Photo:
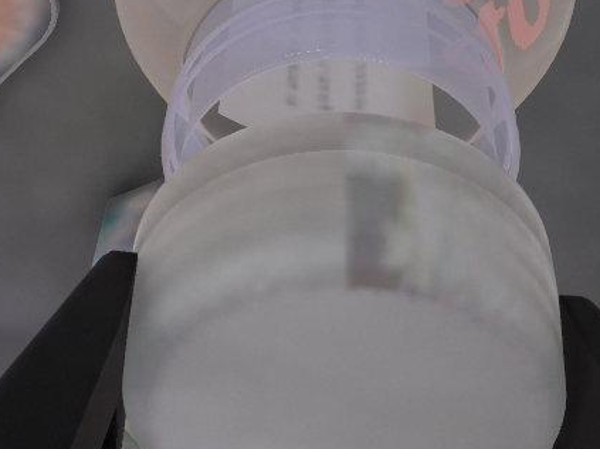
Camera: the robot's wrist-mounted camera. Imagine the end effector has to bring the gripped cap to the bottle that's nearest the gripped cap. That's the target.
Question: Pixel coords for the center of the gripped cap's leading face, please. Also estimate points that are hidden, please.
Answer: [338, 271]
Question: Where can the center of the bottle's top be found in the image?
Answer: [337, 195]
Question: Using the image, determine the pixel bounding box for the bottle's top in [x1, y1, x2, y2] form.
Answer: [164, 50, 514, 319]
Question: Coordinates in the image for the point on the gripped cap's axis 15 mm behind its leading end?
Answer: [340, 381]
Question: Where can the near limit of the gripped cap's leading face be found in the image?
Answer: [342, 103]
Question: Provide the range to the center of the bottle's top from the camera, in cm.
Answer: 13.2 cm
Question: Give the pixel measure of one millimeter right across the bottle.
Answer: 10.1
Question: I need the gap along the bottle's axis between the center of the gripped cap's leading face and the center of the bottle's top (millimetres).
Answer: 3
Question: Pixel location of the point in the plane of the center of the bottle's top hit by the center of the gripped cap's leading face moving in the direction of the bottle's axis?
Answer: [339, 251]
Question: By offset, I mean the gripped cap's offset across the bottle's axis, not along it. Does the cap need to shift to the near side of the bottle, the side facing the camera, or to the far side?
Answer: near
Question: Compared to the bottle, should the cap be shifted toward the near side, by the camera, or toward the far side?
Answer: Toward the near side, 7 mm.
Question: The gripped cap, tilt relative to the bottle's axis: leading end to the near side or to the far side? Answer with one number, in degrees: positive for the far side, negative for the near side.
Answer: 0
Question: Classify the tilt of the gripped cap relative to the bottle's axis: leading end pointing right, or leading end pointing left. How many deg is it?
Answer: 1 degree left
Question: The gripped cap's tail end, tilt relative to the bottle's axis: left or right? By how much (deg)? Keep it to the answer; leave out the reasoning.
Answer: 1 degree right
